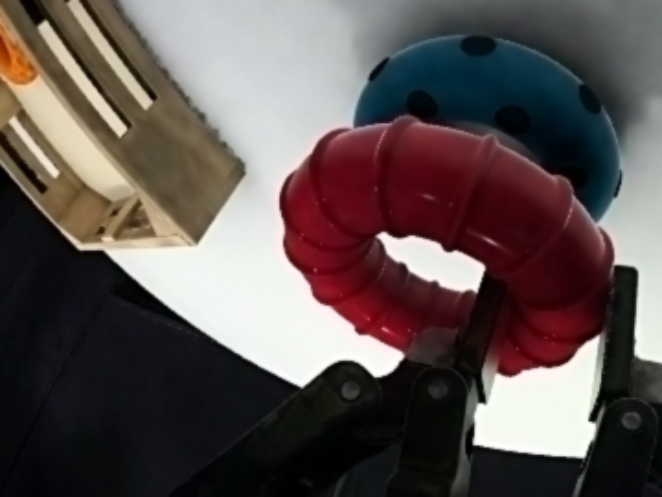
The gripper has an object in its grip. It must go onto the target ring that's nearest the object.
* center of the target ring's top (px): (470, 191)
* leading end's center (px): (455, 230)
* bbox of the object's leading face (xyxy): [332, 120, 590, 305]
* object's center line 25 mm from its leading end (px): (427, 300)
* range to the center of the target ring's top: 16.7 cm
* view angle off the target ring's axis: 52°
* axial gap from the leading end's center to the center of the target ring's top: 22.0 mm
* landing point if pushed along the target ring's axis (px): (474, 176)
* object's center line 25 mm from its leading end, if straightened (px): (429, 303)
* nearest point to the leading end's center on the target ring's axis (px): (451, 243)

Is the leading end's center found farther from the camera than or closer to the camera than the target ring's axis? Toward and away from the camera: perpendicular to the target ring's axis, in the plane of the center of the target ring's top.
closer

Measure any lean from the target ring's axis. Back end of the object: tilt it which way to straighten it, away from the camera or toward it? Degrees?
Away from the camera, 3°

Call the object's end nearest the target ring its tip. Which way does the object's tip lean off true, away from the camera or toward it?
Away

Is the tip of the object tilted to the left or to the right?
The tip is tilted to the right.

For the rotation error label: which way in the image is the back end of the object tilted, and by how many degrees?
Left, 2°
